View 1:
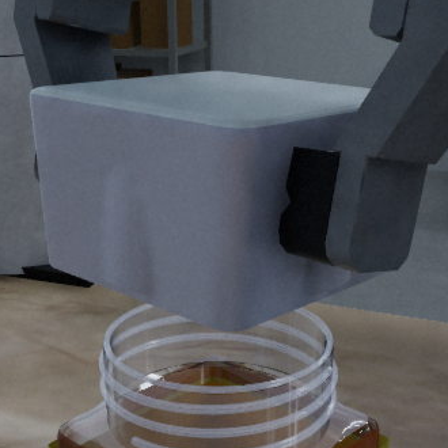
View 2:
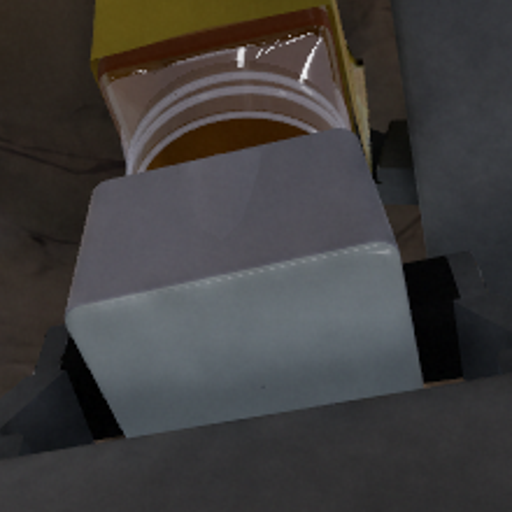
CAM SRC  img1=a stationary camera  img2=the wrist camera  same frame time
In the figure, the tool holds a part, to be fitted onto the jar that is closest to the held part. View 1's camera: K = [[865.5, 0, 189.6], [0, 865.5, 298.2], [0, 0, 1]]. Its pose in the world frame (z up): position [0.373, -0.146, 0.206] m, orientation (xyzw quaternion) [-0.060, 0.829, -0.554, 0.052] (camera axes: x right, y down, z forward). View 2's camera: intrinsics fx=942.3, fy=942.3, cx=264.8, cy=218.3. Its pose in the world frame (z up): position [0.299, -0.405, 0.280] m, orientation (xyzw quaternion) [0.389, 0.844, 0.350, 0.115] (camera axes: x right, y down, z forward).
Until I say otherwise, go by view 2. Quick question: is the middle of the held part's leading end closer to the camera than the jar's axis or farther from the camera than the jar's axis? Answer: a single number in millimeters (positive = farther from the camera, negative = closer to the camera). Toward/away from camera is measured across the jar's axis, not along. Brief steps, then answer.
View 2: leading end at (250, 252), jar at (243, 204)
View 1: leading end at (220, 266), jar at (217, 334)
Let g be the gap along the axis, d the offset away from view 2's camera, and s the offset to the right in view 2
s ≈ 0.5 mm
In view 2 it looks 9.9 mm out along the axis: 0.67 g + 0.74 d = 9.9
In view 1 it looks 13.8 mm out along the axis: 0.91 g - 0.26 d - 0.33 s = 13.8
Solving: g = 15.2 mm, d = -0.4 mm
=> -0.4

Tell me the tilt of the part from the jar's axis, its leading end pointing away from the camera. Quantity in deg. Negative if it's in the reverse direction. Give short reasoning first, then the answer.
If it were straight, the part would be seen about 45° from end-on
It's seen about 42° from end-on
Its rear end leans 45 - 42 = 3° closer to the camera, so its leading end points farther from the camera
=> 3

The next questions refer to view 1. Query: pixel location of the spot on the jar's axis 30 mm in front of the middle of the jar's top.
(216, 194)

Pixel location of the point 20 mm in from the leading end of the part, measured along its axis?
(224, 168)

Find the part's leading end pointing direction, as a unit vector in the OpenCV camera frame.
[-0.02, 0.94, 0.35]

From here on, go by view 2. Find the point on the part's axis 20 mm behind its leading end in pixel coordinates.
(257, 324)

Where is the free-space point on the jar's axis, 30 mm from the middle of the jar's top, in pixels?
(253, 309)

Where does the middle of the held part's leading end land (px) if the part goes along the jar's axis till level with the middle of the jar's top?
(246, 202)

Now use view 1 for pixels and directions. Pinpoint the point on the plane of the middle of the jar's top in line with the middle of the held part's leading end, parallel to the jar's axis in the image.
(221, 334)

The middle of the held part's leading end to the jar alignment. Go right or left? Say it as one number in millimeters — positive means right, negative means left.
-0.7
